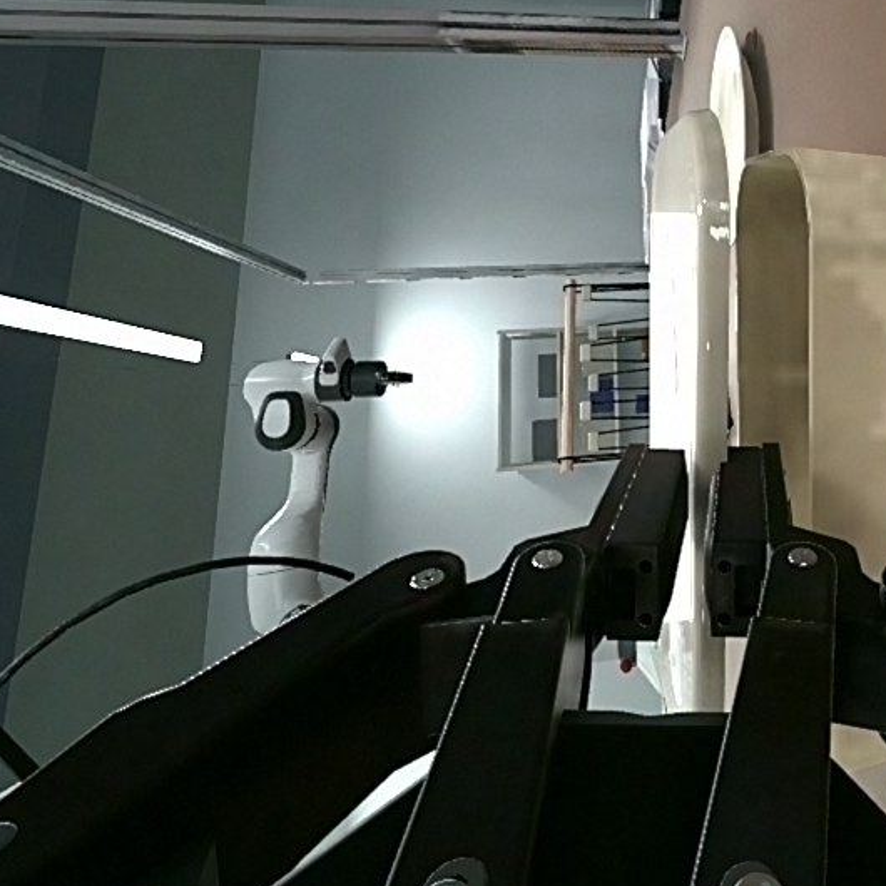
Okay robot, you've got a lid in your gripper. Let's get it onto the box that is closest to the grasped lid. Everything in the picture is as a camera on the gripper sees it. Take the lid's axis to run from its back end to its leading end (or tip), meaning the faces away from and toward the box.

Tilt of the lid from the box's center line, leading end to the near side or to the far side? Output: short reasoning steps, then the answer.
If it were straight, the lid would be seen about 85° from end-on
It's seen about 82° from end-on
Its back end leans 85 - 82 = 3° to the near side, so its leading end points to the far side
So: far side
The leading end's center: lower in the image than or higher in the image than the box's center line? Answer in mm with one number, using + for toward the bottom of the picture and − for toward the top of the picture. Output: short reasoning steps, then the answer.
Leading end at (689, 426), box at (765, 434)
Gap along the axis ≈ 26.8 mm
Pushed straight on, it lands at (767, 420)
Its miss has a component of 14.0 px toward the top of the picture
Scale that way ≈ 2.98 px/mm
Offset = 14.0 / 2.98 = 4.7 mm
So: -4.7
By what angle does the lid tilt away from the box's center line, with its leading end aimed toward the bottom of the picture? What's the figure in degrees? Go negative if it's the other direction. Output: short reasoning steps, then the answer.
Leading end at (689, 426)
10 mm back along its center line: (659, 428)
If it were straight, that would be at (658, 428)
The difference has a component of 0.4 px toward the top of the picture
At about 3.1 px/mm, that's 0.4 / 3.1 = 0.1 mm
Its back end leans asin(0.1 / 10) = 1° that way, so its leading end points toward the bottom of the picture
So: 1
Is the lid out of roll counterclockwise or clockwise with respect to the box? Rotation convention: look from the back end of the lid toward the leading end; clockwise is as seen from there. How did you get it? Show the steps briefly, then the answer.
Across its leading end, its midline runs from (686, 709) to (691, 123)
Matched to the box, that would run from (685, 702) to (692, 122)
So it's rolled about 2° counterclockwise
So: counterclockwise
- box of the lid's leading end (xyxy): [666, 87, 732, 884]
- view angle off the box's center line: 78 degrees
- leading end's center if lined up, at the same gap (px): (688, 440)
